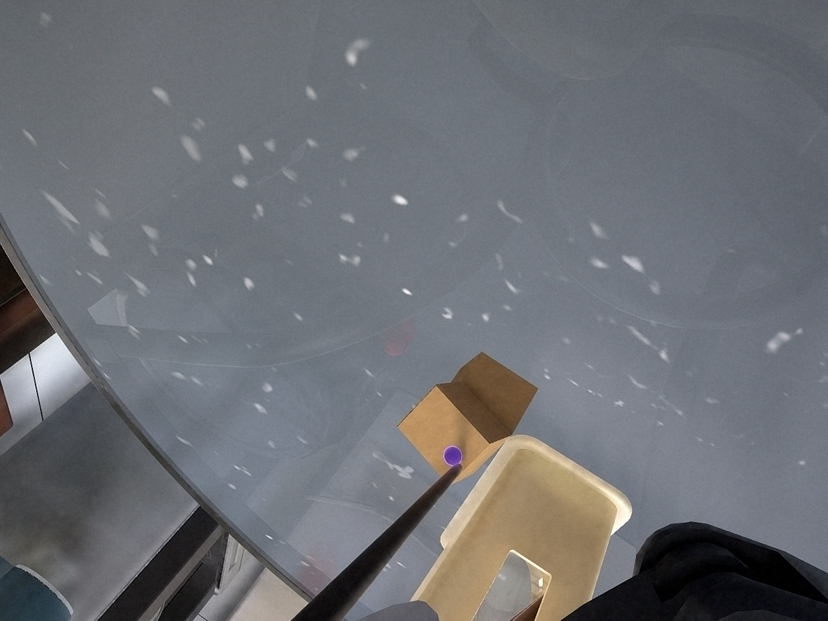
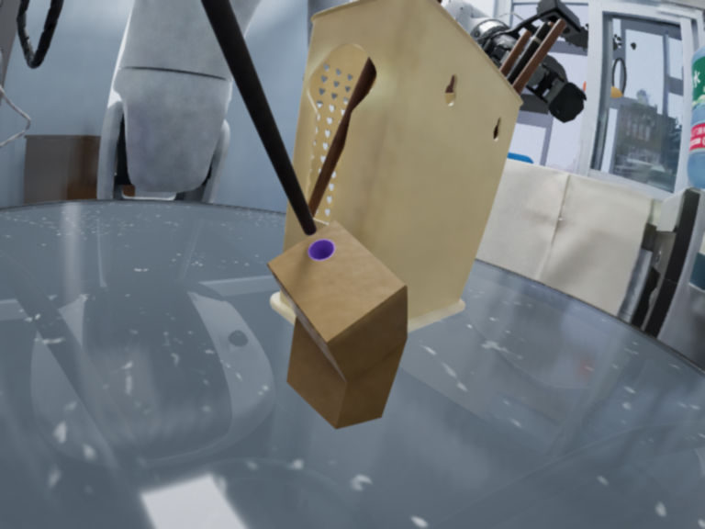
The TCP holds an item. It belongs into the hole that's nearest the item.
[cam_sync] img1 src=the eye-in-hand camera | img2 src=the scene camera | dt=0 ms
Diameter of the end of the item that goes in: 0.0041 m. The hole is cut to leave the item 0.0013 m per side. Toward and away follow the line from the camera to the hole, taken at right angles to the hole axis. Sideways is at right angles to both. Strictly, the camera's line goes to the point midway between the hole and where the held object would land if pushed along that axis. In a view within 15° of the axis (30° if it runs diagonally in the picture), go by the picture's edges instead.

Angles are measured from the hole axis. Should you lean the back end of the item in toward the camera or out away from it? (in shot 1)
away
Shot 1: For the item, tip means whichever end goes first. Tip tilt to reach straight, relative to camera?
4° toward the camera.
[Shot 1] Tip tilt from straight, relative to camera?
4° away from the camera.
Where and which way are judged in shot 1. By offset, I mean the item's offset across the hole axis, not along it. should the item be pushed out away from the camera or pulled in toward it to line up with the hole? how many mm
pushed out away from the camera, 1.3 mm
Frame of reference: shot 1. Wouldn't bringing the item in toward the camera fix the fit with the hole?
No
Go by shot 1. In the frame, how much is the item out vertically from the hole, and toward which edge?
4.6 mm, toward the bottom edge
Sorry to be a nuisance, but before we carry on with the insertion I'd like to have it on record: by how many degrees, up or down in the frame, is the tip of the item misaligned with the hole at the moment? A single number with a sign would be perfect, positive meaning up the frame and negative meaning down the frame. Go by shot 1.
+7°
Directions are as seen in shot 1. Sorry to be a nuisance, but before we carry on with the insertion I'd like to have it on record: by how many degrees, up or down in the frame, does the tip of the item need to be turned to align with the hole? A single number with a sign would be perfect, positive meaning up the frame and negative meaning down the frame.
-7°
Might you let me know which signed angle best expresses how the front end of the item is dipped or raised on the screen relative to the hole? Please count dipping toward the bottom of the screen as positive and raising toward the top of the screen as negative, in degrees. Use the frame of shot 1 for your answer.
-7°
